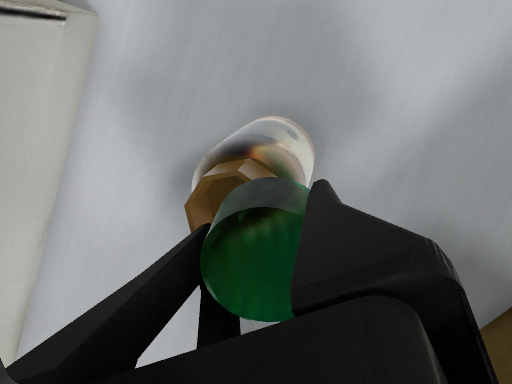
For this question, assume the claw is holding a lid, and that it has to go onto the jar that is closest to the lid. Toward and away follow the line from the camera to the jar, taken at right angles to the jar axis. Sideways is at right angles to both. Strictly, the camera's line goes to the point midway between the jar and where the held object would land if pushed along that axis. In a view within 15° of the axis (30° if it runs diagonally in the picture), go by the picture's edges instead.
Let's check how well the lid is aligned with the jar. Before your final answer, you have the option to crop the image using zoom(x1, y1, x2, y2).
zoom(140, 40, 420, 320)
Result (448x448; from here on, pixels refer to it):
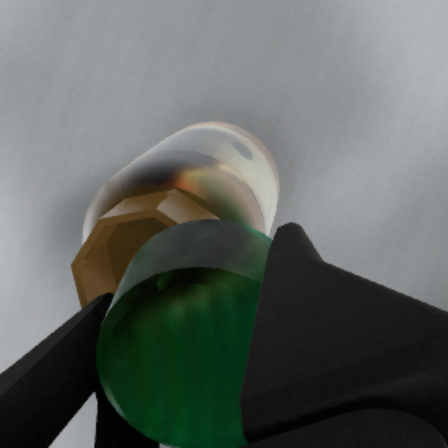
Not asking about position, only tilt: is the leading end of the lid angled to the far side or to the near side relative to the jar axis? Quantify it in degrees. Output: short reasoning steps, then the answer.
Leading end at [212, 305]
20 mm back along its center line: [200, 361]
If it were straight, that would be at [194, 347]
The difference has a component of 9.2 px to the far side
At about 6.24 px/mm, that's 9.2 / 6.24 = 1.5 mm
Its rear end leans asin(1.5 / 20) = 4° that way, so its leading end points to the near side
=> 4 degrees to the near side
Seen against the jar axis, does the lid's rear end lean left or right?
Right
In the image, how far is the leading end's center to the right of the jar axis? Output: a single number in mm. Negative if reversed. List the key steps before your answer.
Leading end at [212, 305], jar at [143, 282]
Gap along the axis ≈ 4.6 mm
Pushed straight on, it lands at [216, 297]
Its miss has a component of 70.6 px right
Scale that way ≈ 5.7 px/mm
Offset = 70.6 / 5.7 = 12.4 mm
=> 12.4
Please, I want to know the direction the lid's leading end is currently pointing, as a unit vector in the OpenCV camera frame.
[0.12, -0.35, 0.93]
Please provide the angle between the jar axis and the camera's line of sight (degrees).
21
